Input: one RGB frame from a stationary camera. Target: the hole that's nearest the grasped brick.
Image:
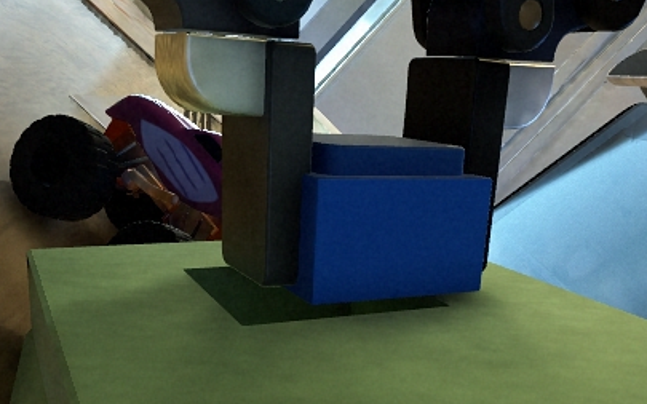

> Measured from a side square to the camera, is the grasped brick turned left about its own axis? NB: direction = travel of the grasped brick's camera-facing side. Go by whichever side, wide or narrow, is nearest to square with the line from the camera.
no
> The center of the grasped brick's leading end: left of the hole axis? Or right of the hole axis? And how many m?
0.008 m right
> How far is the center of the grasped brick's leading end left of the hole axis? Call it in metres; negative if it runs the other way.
-0.008
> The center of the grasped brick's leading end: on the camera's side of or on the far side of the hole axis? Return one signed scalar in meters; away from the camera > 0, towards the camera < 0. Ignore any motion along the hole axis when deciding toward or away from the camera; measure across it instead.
0.004
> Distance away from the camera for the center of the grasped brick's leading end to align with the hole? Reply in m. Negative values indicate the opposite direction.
-0.004
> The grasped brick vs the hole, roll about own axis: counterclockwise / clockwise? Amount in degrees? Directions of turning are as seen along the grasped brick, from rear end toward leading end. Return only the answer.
2 degrees counterclockwise
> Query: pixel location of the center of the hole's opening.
(308, 286)
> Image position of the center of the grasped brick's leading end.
(353, 274)
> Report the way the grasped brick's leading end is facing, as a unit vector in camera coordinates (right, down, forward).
[-0.06, 0.96, 0.26]
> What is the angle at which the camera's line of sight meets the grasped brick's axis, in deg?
76
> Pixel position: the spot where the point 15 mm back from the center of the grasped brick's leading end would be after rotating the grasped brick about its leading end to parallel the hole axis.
(358, 191)
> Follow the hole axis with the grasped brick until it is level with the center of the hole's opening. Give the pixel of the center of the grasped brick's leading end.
(353, 282)
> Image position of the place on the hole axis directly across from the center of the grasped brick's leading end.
(308, 278)
